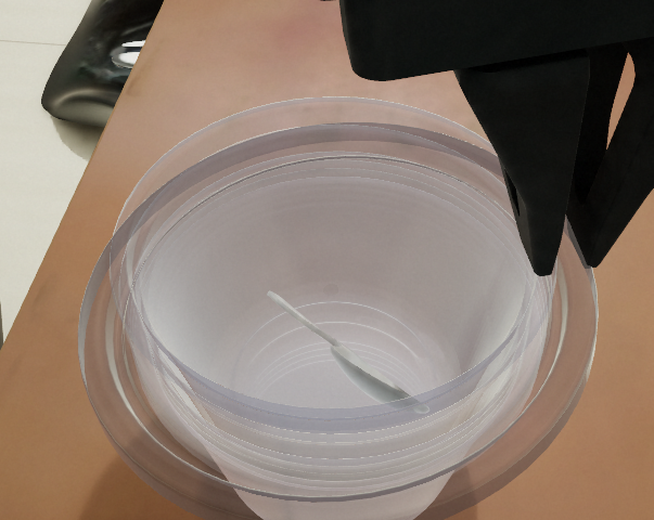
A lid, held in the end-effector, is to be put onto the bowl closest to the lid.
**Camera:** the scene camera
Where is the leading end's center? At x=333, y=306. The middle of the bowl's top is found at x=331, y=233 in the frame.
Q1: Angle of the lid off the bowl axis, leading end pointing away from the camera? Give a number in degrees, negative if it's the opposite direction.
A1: 0
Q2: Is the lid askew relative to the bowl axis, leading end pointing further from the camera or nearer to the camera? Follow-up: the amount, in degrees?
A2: 0 degrees
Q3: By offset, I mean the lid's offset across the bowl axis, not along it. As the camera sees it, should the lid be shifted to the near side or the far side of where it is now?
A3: the far side
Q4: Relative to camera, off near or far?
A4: Near
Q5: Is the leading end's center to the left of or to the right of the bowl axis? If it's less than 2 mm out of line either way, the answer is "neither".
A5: neither
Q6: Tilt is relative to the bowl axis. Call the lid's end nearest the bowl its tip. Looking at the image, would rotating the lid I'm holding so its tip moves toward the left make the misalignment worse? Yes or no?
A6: No
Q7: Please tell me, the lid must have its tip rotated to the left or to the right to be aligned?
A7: To the left.
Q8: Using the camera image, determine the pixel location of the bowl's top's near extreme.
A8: x=334, y=423
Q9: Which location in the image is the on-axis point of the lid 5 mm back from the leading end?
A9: x=331, y=292
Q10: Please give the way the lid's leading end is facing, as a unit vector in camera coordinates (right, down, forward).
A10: [0.12, 0.67, 0.73]
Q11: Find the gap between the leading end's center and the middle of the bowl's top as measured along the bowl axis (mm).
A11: 6.6 mm
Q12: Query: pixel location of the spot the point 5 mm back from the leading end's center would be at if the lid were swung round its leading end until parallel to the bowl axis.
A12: x=333, y=292
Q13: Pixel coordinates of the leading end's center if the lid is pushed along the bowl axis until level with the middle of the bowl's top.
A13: x=333, y=323
